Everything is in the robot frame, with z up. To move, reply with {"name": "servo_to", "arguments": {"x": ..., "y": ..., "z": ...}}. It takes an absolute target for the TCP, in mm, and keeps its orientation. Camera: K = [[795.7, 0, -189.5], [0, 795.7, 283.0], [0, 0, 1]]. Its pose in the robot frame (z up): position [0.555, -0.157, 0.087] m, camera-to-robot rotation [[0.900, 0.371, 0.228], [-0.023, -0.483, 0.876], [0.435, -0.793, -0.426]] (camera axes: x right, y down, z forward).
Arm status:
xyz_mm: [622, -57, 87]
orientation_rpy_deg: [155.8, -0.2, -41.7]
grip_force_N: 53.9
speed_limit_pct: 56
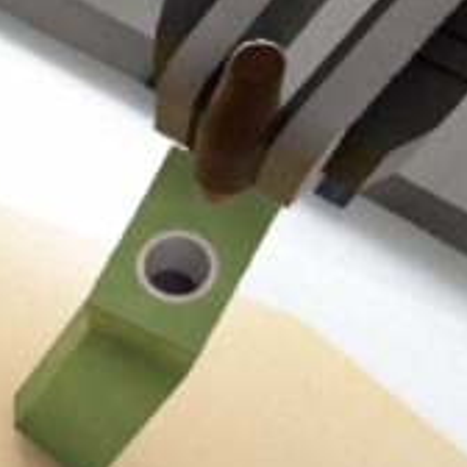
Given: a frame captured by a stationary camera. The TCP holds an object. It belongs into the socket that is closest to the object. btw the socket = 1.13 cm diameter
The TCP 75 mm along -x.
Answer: {"name": "servo_to", "arguments": {"x": 547, "y": -57, "z": 87}}
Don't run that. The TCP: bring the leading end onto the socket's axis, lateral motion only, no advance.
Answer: {"name": "servo_to", "arguments": {"x": 620, "y": -59, "z": 80}}
